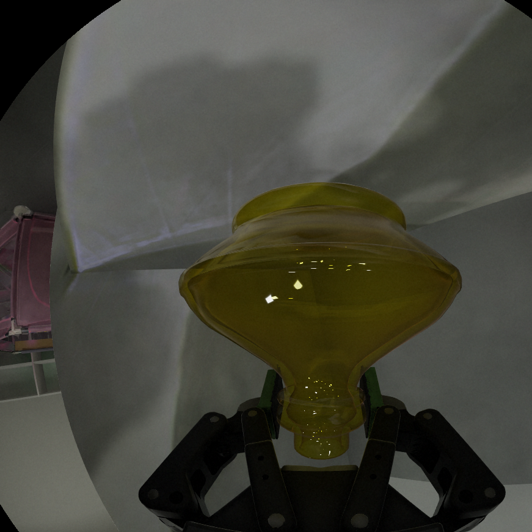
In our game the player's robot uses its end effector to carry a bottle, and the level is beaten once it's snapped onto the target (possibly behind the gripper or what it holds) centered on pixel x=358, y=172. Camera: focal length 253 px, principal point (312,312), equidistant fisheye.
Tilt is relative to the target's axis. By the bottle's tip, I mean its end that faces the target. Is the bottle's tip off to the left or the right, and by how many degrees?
The right, 11°
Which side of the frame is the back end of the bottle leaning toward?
Left
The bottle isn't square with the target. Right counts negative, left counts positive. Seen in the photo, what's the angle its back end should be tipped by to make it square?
-11°
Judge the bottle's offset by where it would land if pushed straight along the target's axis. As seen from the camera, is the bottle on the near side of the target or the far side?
far
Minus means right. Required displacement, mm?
-29.9 mm
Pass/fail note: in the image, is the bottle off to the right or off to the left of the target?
Off to the left
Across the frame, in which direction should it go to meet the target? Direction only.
right
